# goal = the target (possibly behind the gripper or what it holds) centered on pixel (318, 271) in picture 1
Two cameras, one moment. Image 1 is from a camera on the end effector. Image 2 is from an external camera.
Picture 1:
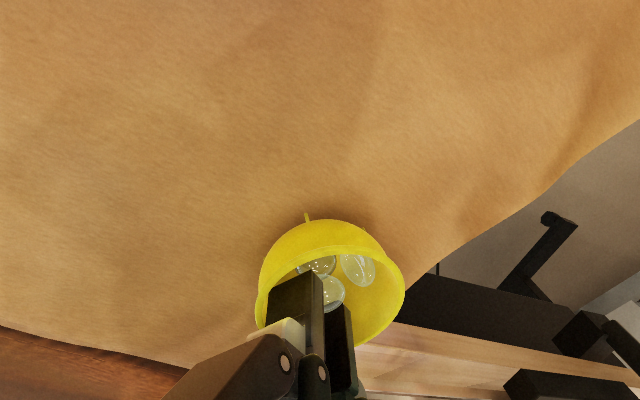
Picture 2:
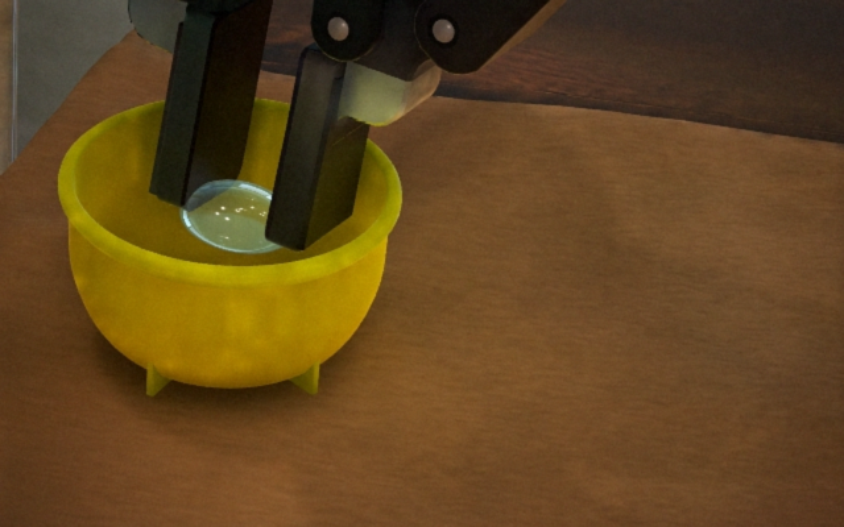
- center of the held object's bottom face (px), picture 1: (320, 288)
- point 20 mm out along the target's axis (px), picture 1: (327, 307)
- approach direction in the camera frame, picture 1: [-0.19, -0.54, 0.82]
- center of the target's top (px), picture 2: (229, 279)
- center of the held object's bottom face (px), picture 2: (235, 231)
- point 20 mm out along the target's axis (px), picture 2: (234, 184)
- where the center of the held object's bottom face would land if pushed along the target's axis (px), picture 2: (232, 277)
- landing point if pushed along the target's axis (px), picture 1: (316, 272)
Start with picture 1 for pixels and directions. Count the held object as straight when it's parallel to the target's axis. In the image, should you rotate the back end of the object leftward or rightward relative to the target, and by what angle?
Rightward, 8°
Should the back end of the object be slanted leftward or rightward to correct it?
It should be slanted rightward.
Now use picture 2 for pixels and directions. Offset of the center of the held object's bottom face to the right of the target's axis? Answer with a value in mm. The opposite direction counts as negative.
0.5
